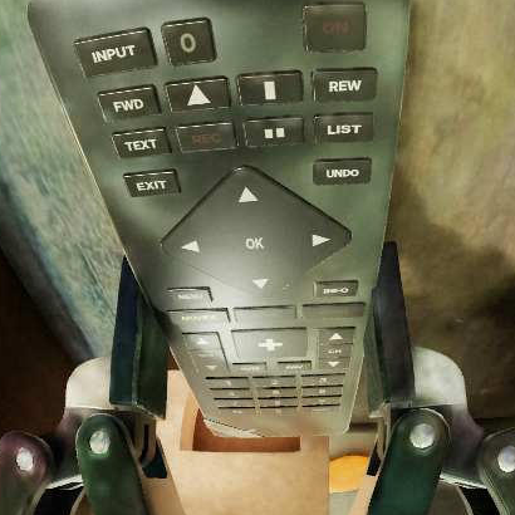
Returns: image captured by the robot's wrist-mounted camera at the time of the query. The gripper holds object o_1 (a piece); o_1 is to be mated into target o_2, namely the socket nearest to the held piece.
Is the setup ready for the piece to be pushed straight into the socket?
Not yet. Tilt the piece's tail end 13 deg down in the image, pivoting on its leading end. Shift the piece 18 mm left and 2 mm down in the image. Then slide it straight in.
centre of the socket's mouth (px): (240, 420)
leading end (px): (280, 406)
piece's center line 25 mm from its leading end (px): (276, 379)
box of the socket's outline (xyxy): [180, 388, 301, 452]
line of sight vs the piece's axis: 22 deg
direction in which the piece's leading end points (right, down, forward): [0.12, 0.61, 0.78]
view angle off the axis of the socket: 10 deg

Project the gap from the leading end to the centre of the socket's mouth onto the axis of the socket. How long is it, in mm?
Can't tell exactly from nearly end-on: probably 15 to 38 mm. A look from the side would settle it.
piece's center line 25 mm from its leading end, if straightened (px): (277, 394)
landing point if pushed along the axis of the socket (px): (282, 415)
